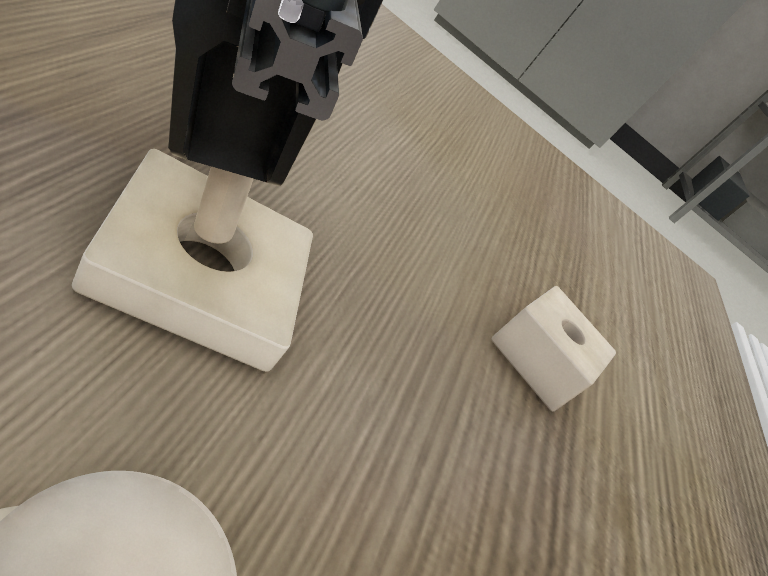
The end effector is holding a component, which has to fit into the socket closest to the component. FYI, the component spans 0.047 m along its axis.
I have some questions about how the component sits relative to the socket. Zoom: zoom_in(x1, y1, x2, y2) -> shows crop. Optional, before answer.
zoom_in(130, 120, 320, 310)
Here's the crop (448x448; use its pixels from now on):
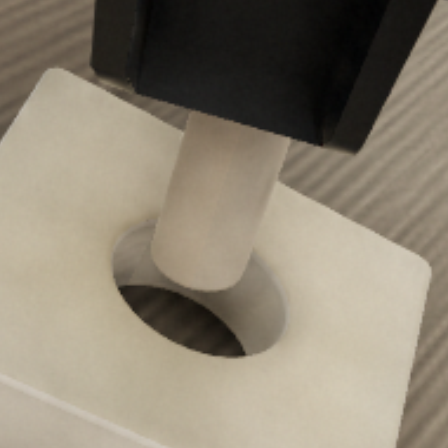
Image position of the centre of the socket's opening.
[204, 284]
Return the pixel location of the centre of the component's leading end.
[196, 262]
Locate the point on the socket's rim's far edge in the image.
[231, 235]
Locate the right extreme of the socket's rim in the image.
[285, 328]
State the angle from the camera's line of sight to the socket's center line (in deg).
49°
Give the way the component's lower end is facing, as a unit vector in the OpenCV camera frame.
[-0.41, 0.66, 0.62]
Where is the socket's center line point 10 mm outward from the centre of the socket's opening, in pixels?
[244, 213]
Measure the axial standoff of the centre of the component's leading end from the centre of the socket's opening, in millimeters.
2.0 mm
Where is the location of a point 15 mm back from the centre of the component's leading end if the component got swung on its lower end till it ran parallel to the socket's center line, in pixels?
[258, 151]
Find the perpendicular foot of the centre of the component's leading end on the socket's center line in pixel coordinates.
[212, 270]
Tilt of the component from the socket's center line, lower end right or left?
right
